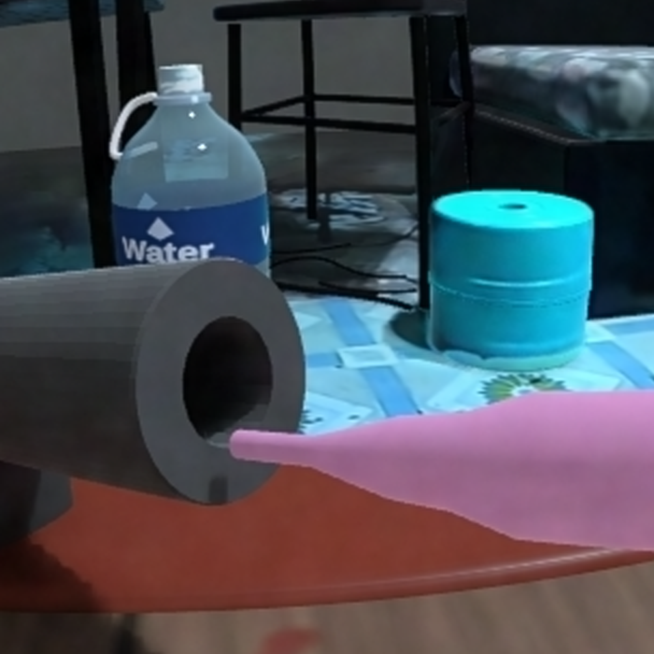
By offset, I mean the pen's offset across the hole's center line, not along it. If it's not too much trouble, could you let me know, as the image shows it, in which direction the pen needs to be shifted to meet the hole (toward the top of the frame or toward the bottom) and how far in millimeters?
Toward the top of the frame, 6.0 mm

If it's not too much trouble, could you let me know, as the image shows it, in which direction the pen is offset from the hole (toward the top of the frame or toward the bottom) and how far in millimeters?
Toward the bottom of the frame, 6.0 mm

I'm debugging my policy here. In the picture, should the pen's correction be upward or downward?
Upward
